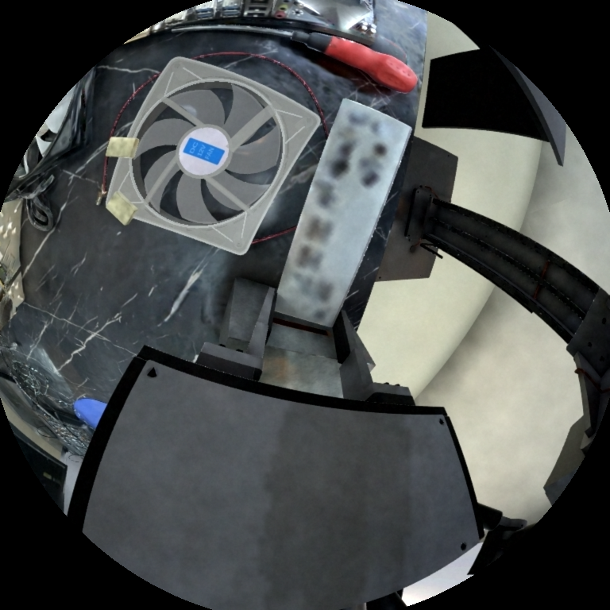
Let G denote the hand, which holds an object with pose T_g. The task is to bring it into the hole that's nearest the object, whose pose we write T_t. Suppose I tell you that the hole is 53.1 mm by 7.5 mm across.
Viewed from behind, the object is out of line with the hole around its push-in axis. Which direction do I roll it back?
Counterclockwise

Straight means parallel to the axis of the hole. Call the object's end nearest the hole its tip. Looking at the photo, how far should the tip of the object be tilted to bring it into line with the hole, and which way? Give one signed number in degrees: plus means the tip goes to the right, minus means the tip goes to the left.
-7°

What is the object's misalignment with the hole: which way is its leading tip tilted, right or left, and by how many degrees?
Right, 7 degrees
